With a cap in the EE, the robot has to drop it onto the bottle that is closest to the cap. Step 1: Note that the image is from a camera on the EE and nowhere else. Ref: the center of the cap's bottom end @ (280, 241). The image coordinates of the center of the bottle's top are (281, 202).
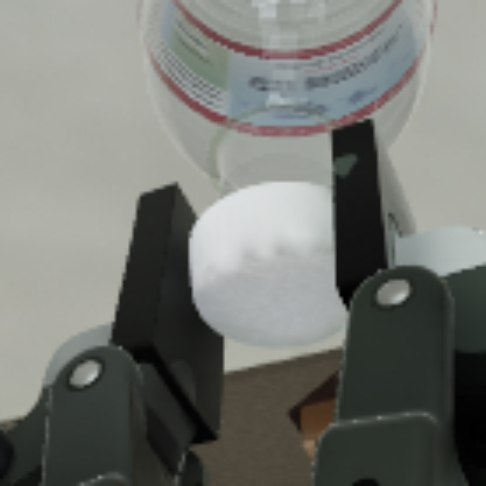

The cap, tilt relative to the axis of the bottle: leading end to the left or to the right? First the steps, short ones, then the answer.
Leading end at (280, 241)
10 mm back along its center line: (284, 292)
If it were straight, that would be at (279, 288)
The difference has a component of 4.9 px to the right
At about 6.68 px/mm, that's 4.9 / 6.68 = 0.7 mm
Its back end leans asin(0.7 / 10) = 4° that way, so its leading end points to the left
So: Left
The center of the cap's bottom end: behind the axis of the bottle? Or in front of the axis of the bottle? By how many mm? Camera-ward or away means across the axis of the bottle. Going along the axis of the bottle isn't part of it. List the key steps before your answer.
Leading end at (280, 241), bottle at (281, 202)
Gap along the axis ≈ 19.3 mm
Pushed straight on, it lands at (280, 162)
Its miss has a component of 40.0 px toward the viewer
Scale that way ≈ 4.34 px/mm
Offset = 40.0 / 4.34 = 9.2 mm
So: 9.2 mm in front
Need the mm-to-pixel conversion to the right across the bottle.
5.7
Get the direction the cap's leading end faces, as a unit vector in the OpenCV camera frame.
[-0.03, -0.77, 0.64]
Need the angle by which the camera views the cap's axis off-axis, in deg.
50
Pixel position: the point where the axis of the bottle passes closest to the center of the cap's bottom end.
(281, 281)
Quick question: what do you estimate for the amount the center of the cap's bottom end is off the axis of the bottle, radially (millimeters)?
9.2
